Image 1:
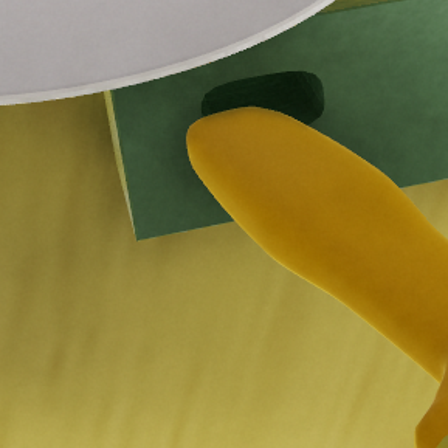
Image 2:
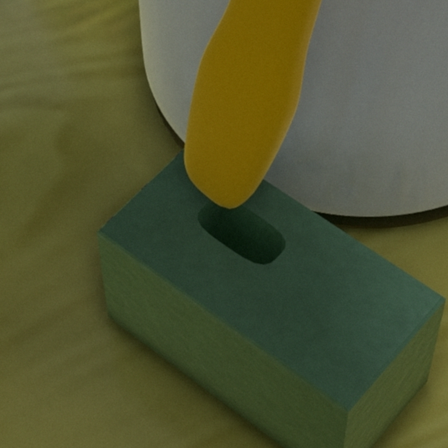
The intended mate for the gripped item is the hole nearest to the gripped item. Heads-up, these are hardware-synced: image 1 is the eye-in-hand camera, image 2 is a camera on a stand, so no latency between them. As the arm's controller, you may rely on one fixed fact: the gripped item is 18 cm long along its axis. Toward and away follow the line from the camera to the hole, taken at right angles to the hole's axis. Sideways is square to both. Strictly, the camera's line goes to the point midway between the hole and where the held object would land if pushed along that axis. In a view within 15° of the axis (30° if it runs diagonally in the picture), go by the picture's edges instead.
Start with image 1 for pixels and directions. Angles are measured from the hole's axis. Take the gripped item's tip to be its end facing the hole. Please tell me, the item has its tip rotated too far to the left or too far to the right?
Too far to the left.
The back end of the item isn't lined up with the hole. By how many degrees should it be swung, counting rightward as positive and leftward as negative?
-12°
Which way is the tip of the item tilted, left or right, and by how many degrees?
Left, 12 degrees
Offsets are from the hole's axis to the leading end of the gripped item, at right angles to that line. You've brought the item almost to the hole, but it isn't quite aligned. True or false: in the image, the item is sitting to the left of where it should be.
True
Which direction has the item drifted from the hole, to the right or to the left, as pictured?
It has drifted to the left.
